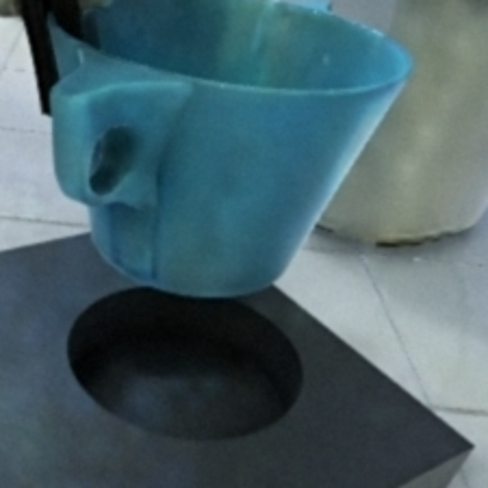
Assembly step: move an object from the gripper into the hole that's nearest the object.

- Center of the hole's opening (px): [185, 352]
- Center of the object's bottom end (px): [189, 243]
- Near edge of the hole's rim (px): [169, 436]
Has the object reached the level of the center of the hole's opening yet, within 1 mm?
No
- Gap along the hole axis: 23.4 mm
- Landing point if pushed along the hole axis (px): [179, 299]
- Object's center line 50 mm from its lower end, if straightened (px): [219, 90]
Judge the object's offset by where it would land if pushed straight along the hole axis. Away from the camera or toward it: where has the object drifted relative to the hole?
Away from it
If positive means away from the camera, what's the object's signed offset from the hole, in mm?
+29.2 mm
